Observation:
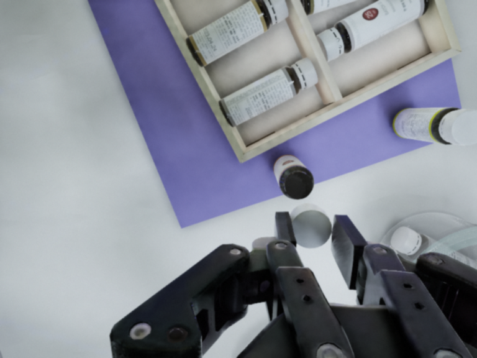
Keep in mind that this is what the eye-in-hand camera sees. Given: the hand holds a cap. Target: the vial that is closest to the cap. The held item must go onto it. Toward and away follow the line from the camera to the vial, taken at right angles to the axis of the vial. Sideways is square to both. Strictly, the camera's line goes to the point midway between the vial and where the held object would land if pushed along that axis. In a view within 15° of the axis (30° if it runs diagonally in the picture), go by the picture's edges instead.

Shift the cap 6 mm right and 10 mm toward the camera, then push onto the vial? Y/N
Yes. It's already straight, so go ahead.
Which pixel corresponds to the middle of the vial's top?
(298, 186)
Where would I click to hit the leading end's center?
(307, 220)
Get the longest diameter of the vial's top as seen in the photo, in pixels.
28 px
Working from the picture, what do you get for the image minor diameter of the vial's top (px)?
27 px
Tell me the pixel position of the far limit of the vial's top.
(305, 197)
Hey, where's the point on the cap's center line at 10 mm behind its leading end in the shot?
(310, 227)
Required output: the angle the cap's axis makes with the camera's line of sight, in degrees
21.0°
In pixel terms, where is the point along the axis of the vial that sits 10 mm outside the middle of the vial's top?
(301, 189)
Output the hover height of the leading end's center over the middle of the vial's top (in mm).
35 mm
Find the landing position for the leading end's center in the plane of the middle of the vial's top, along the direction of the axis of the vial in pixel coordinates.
(298, 202)
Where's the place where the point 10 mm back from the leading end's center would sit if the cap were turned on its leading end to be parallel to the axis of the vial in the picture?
(310, 227)
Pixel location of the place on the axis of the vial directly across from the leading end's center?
(308, 200)
